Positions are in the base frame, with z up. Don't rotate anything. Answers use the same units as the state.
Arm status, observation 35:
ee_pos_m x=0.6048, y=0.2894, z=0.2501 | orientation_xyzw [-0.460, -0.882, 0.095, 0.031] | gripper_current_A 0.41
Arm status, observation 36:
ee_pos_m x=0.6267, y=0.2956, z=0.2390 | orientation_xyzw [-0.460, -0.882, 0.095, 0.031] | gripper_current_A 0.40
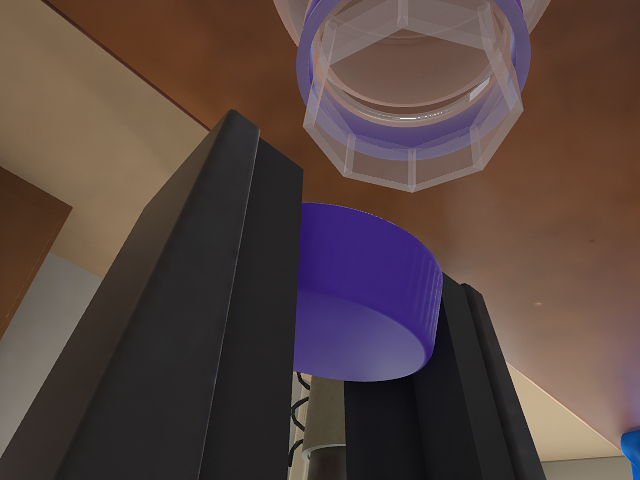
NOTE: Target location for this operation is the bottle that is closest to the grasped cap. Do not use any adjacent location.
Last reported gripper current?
0.40 A
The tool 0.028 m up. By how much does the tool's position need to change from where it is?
x=0.0000, y=0.0000, z=0.0280
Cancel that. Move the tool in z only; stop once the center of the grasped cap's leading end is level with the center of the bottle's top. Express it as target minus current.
x=0.0000, y=0.0000, z=-0.0096
